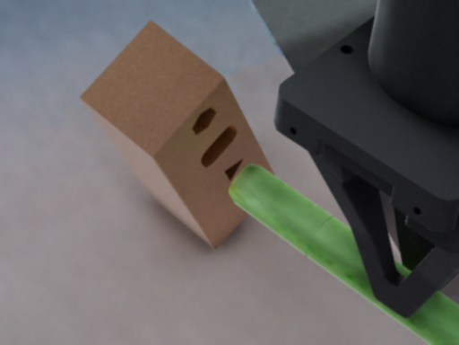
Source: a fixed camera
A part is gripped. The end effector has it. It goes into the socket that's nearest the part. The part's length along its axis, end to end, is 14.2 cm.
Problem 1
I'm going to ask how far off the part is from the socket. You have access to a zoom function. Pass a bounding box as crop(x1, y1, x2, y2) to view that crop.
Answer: crop(130, 85, 390, 345)
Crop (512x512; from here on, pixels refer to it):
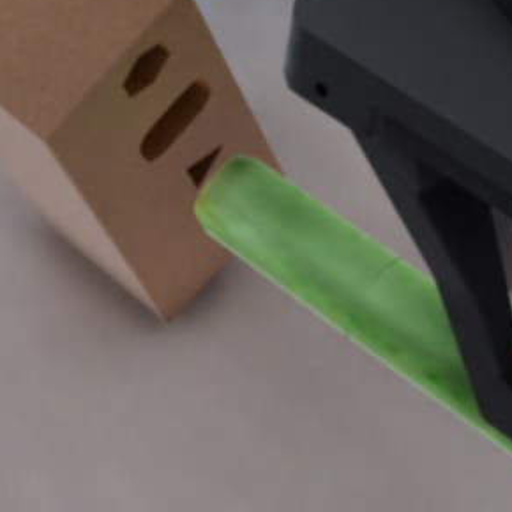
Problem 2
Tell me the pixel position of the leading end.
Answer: (215, 184)
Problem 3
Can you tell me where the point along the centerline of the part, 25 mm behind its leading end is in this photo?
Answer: (321, 259)
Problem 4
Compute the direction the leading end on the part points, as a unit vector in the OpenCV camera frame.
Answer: [-0.75, -0.53, 0.40]
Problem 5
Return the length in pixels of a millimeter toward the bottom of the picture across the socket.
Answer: 5.5
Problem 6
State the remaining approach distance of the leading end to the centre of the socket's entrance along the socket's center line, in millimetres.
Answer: 15.5 mm
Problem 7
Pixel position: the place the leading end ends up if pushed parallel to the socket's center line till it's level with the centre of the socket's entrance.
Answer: (153, 134)
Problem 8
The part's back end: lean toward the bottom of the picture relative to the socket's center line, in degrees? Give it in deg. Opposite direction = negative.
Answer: -3
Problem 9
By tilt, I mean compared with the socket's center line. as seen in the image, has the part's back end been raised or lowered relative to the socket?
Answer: it's been raised.
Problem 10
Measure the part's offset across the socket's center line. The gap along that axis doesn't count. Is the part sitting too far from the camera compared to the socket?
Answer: No
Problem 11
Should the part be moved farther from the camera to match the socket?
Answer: Yes
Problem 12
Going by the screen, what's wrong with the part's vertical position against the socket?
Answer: It's low
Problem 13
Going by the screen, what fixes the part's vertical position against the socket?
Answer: Bring it higher
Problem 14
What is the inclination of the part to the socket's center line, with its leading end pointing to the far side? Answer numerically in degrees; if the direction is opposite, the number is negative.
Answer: 1
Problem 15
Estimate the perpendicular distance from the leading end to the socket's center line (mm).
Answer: 6.1
